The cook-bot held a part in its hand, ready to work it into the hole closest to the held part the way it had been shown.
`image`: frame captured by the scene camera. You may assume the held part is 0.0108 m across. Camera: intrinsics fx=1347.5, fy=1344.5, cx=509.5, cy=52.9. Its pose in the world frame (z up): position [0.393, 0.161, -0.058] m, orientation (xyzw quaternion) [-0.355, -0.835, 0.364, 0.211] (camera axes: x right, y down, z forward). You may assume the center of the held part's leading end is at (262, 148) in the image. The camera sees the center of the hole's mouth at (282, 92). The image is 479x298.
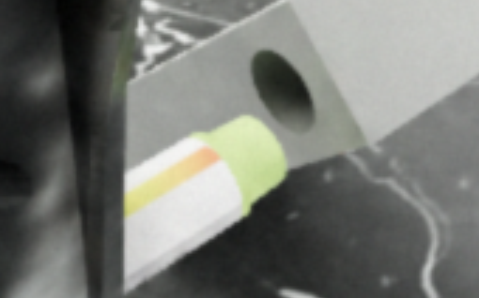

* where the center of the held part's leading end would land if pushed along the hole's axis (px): (324, 109)
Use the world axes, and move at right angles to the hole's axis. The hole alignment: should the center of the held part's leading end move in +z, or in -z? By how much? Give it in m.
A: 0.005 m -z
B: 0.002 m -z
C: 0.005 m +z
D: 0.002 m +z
B
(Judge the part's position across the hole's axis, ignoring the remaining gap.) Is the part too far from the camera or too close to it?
Too close to the camera, by 6 mm.
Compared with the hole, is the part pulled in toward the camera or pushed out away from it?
Pulled in
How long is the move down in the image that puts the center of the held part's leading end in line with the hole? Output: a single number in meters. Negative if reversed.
-0.004
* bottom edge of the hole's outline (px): (308, 132)
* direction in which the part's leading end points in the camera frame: [0.66, -0.43, 0.62]
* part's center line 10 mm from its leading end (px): (193, 191)
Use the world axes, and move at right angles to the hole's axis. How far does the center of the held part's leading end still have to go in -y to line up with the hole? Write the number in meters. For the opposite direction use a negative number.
0.007
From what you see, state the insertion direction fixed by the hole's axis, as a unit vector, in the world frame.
[-1.00, 0.00, 0.00]
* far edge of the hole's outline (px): (263, 104)
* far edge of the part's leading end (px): (247, 156)
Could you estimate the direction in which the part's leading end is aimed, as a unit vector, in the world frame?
[-1.00, 0.00, -0.01]
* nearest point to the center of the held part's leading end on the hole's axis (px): (221, 128)
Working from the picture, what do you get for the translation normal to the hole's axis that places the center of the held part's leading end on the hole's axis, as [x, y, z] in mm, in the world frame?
[0.0, -7.4, -2.1]
